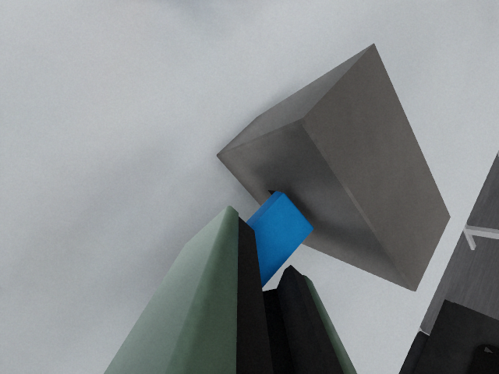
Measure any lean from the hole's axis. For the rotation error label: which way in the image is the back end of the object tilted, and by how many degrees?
Left, 4°
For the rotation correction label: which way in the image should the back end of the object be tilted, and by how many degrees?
Right, 4°
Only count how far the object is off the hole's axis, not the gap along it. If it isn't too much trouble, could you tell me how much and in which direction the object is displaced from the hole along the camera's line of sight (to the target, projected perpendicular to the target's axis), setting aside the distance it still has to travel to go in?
14.7 mm toward the camera
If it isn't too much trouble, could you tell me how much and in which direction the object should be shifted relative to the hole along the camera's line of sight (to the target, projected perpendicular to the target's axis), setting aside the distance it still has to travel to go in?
14.7 mm away from the camera
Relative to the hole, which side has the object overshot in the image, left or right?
Right
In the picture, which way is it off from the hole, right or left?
right
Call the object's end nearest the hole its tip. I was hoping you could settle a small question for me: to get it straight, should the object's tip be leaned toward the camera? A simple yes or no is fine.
No
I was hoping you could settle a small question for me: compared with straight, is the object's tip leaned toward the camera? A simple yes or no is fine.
Yes
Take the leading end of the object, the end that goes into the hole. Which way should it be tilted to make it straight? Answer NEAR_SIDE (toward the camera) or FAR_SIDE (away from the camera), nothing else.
FAR_SIDE
